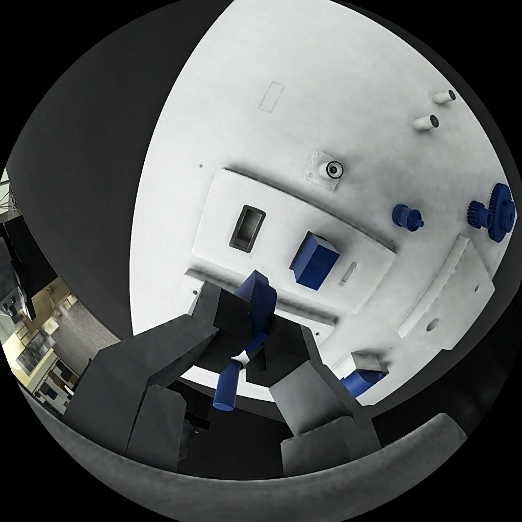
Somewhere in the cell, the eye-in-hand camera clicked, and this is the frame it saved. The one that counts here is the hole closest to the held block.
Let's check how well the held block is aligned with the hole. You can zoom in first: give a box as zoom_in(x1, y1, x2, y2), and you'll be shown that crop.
zoom_in(170, 190, 330, 350)
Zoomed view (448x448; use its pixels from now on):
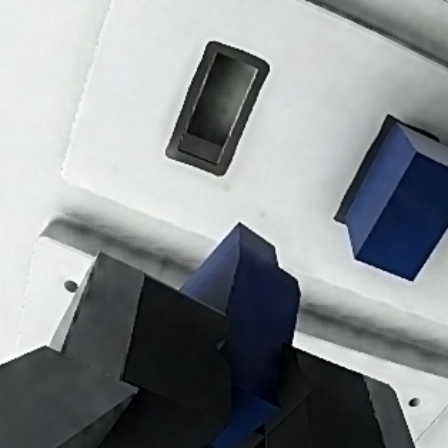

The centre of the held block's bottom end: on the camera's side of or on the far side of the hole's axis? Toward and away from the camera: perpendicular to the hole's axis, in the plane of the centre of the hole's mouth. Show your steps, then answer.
Leading end at (217, 278), hole at (216, 110)
Gap along the axis ≈ 28.9 mm
Pushed straight in, it lands at (233, 195)
Its miss has a component of 78.1 px away from the camera
Scale that way ≈ 4.94 px/mm
Offset = 78.1 / 4.94 = 15.8 mm
Answer: Far side

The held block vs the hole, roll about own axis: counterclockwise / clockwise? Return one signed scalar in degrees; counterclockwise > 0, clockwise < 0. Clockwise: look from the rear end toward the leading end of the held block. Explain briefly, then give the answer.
Across its leading end, its midline runs from (198, 267) to (234, 290)
Matched to the hole, that would run from (195, 272) to (238, 285)
So it's rolled about 17° clockwise
Answer: -17

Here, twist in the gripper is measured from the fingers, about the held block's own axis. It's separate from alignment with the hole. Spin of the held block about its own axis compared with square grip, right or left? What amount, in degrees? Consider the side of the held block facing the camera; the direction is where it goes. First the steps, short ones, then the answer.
Across its leading end, its midline runs from (198, 267) to (234, 290)
Square in the fingers, that would run from (197, 269) to (236, 288)
So it's rolled about 7° right
Answer: 7 degrees right

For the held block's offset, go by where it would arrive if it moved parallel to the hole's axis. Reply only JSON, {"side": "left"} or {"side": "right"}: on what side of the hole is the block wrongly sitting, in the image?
{"side": "right"}

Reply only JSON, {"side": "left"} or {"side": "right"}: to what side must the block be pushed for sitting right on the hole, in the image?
{"side": "left"}
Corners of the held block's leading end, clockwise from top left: (239, 221), (275, 246), (197, 329), (162, 308)
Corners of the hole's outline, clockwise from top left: (214, 50), (259, 68), (218, 166), (176, 149)
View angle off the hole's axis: 17 degrees
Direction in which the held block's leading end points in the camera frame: [-0.06, -0.41, 0.91]
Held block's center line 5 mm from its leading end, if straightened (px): (213, 298)
